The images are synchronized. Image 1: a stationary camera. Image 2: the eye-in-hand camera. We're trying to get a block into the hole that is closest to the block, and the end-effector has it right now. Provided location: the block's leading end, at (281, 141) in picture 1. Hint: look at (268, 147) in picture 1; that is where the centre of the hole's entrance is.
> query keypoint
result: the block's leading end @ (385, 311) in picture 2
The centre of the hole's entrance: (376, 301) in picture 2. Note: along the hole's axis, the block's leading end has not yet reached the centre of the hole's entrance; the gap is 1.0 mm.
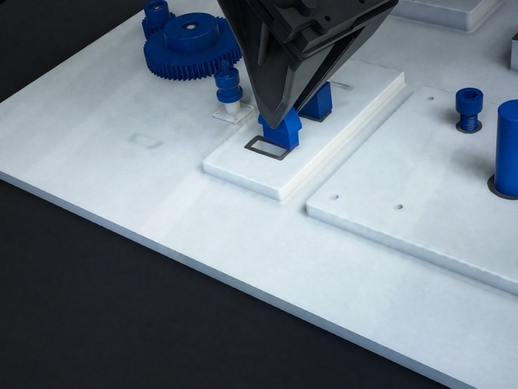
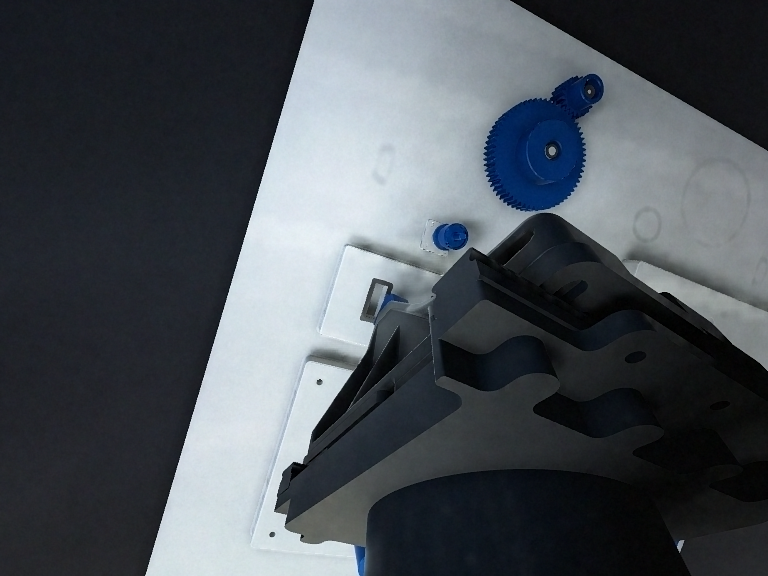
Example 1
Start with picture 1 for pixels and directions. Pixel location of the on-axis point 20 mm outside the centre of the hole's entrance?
(263, 114)

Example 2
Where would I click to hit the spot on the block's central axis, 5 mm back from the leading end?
(280, 133)

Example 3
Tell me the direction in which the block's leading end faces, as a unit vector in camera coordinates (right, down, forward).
[0.09, 0.81, 0.58]

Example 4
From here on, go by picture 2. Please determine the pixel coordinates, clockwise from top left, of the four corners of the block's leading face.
(386, 293), (397, 298), (383, 328), (372, 324)

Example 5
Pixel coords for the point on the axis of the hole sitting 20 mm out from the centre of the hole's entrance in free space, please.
(385, 307)

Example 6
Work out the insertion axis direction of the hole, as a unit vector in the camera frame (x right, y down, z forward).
[-0.22, -0.12, 0.97]

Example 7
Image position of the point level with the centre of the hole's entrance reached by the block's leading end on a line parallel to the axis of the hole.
(384, 310)

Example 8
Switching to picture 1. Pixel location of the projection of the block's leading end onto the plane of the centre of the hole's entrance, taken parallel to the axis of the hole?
(281, 143)

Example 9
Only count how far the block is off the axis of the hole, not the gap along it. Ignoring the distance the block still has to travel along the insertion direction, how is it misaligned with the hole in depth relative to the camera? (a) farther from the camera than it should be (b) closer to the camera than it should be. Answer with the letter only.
a

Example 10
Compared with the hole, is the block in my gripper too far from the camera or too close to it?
It's too far from the camera.

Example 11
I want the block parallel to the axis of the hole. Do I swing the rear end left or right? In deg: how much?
left, 3°

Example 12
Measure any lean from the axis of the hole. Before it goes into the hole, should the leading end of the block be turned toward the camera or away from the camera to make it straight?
away

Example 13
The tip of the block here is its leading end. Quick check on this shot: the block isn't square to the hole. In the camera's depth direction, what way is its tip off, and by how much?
Toward the camera, 3°

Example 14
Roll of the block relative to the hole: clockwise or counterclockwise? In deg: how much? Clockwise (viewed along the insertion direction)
clockwise, 7°

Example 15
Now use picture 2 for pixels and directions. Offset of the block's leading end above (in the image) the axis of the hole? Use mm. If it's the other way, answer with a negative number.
-5
